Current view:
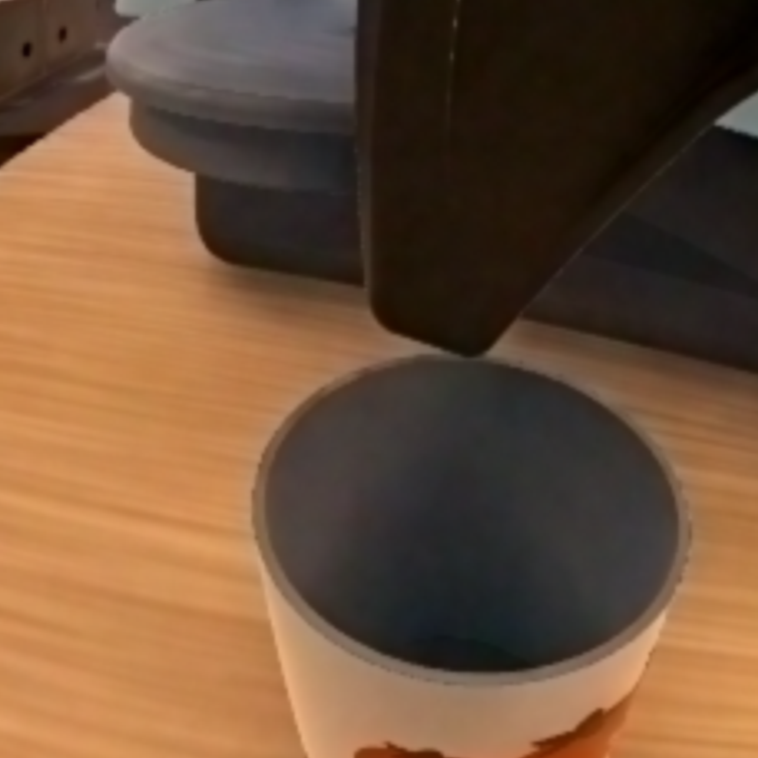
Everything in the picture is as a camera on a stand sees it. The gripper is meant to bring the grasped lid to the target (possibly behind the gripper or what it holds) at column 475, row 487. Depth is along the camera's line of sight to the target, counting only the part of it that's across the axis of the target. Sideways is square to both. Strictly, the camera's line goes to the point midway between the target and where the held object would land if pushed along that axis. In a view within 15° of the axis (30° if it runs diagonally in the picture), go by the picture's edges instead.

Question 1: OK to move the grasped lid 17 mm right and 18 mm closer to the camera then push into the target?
Yes. It's already straight, so go ahead.
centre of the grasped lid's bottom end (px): (349, 109)
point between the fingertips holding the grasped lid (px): (316, 219)
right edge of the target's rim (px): (675, 493)
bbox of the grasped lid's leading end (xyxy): [129, 56, 560, 196]
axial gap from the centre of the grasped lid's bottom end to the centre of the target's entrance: 29 mm
